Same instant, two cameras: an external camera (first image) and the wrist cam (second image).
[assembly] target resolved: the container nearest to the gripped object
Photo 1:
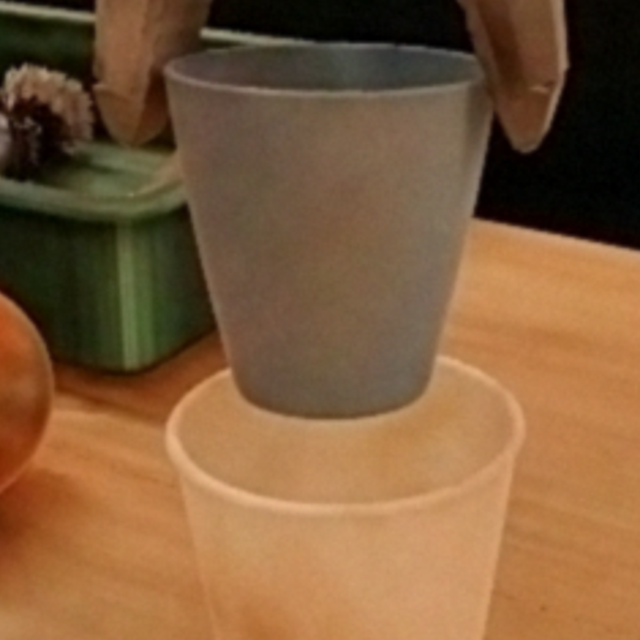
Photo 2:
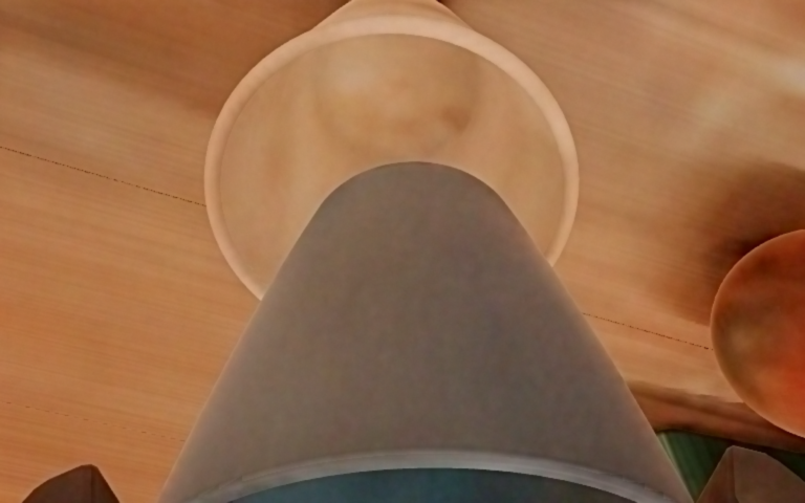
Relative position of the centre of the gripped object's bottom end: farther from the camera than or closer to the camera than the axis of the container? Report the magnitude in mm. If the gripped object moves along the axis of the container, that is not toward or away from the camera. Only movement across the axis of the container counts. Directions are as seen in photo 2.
6.1 mm farther
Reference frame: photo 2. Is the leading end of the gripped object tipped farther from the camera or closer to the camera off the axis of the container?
Closer
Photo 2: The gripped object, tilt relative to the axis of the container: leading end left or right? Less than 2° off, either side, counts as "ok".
ok
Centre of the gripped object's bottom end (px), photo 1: (332, 388)
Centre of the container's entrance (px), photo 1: (346, 417)
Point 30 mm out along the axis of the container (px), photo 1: (345, 306)
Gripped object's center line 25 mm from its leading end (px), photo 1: (332, 293)
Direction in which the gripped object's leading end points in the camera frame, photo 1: [-0.01, 0.98, 0.21]
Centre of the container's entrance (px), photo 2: (391, 211)
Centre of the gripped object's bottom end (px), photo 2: (412, 243)
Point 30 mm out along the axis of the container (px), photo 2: (388, 289)
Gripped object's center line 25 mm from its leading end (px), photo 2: (414, 320)
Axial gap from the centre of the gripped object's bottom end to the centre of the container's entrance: 4.6 mm
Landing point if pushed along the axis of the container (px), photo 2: (412, 233)
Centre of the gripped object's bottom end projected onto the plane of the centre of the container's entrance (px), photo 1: (332, 405)
